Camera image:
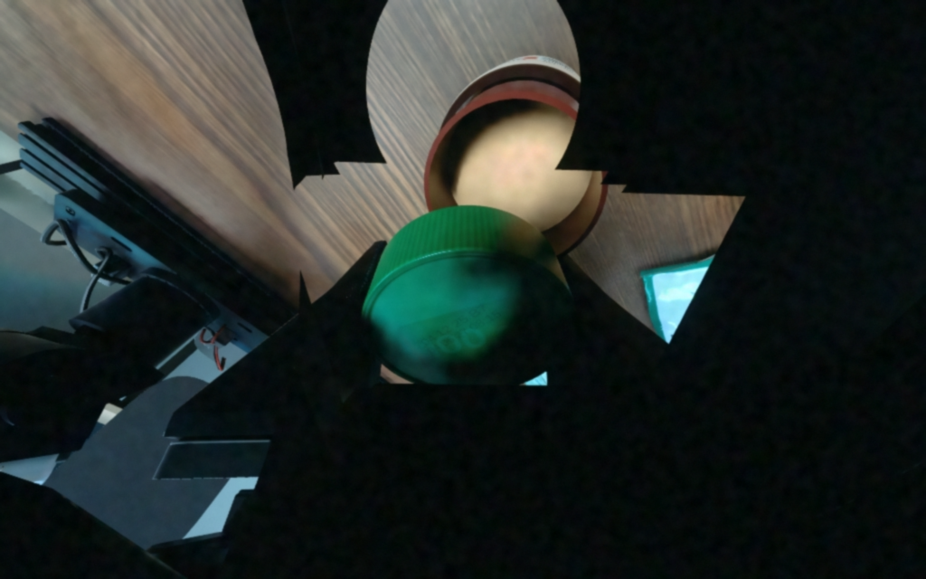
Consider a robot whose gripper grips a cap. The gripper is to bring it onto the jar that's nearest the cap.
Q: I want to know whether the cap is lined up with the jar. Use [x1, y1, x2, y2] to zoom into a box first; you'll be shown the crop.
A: [380, 0, 780, 400]
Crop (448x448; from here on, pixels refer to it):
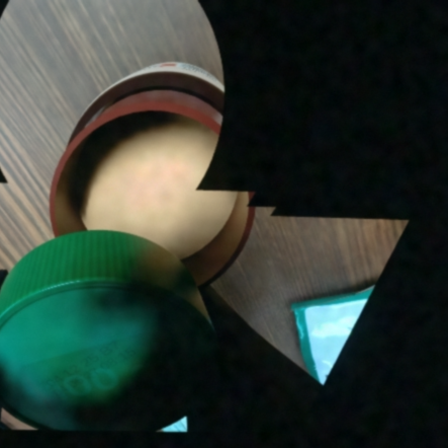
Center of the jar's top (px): (144, 223)
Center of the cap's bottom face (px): (98, 324)
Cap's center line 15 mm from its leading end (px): (99, 356)
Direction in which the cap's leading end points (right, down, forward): [0.01, -0.65, 0.76]
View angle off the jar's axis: 25°
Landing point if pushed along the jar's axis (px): (105, 302)
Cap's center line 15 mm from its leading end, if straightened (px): (88, 357)
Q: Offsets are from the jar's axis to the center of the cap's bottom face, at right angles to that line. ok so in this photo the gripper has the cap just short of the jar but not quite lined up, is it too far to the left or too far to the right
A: too far to the left
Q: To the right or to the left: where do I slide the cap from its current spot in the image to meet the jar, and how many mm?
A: To the right, 4.8 mm
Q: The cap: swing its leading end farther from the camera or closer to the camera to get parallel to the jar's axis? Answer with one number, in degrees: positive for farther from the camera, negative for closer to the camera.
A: -4
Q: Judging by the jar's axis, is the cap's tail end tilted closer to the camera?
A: Yes
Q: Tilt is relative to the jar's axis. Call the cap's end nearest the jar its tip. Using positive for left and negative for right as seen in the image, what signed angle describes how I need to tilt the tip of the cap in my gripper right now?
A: -12°
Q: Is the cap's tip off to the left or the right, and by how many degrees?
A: The left, 12°
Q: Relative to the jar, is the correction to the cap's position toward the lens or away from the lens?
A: Toward the lens
